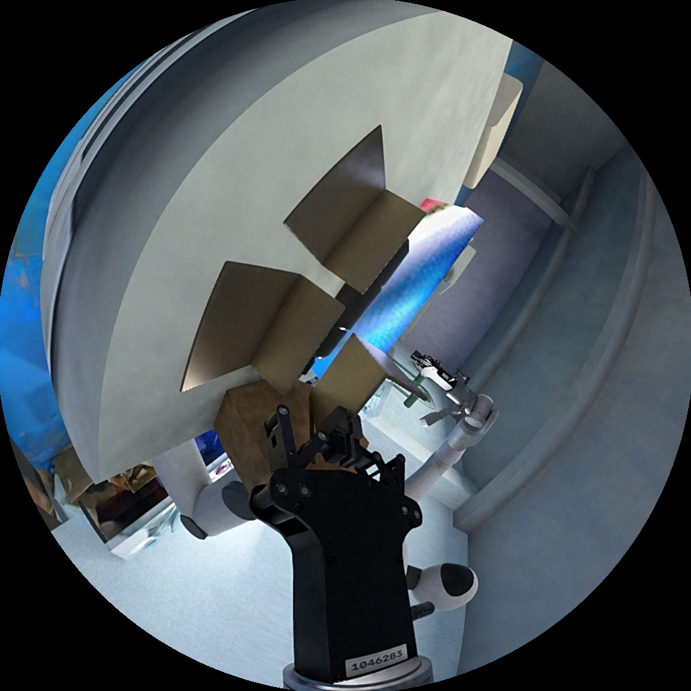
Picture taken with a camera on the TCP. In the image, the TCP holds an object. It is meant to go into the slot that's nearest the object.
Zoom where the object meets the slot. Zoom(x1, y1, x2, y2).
zoom(230, 330, 440, 540)
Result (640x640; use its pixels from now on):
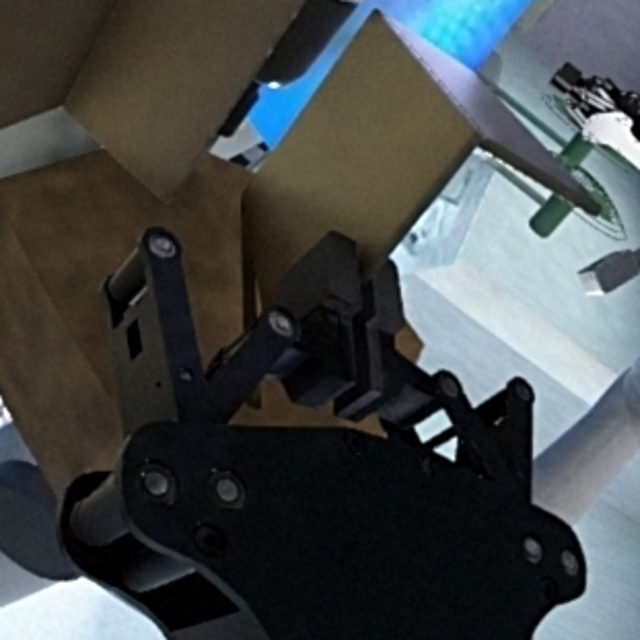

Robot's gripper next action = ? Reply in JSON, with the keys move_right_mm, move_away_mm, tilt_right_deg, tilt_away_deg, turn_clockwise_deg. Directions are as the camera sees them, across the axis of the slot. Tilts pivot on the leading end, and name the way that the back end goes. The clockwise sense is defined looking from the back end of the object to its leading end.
{"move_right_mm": 0.3, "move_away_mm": 6.6, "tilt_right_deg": 1, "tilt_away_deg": -11, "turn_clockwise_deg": -1}

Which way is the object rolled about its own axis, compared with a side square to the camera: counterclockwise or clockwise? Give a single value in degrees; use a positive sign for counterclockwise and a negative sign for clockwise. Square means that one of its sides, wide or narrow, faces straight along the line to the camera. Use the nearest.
26.5
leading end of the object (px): (258, 273)
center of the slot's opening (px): (249, 286)
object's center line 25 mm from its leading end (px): (311, 202)
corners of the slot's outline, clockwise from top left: (240, 189), (252, 194), (261, 411), (245, 406)
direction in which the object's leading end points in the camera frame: [-0.57, 0.80, 0.17]
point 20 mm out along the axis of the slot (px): (285, 240)
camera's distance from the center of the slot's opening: 20.6 cm
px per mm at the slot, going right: 3.6
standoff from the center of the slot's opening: 11.0 mm
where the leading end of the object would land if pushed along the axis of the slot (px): (238, 297)
